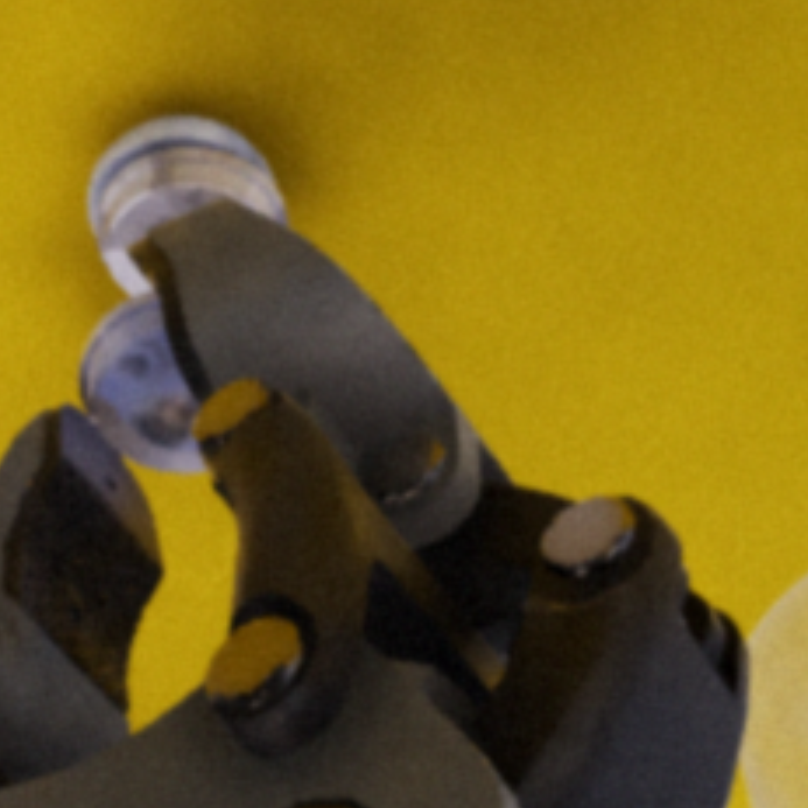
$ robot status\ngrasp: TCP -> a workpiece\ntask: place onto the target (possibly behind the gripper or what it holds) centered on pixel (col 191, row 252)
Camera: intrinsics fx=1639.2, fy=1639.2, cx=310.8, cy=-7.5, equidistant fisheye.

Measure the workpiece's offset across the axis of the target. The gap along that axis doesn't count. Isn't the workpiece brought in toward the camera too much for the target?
No

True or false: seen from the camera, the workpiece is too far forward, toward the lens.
False

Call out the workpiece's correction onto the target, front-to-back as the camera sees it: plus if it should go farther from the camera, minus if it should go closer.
-2 mm

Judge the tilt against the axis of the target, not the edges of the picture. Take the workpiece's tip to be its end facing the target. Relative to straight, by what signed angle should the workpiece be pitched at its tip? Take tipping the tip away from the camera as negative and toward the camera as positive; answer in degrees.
+5°

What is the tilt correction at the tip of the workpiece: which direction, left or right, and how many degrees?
Right, 3°
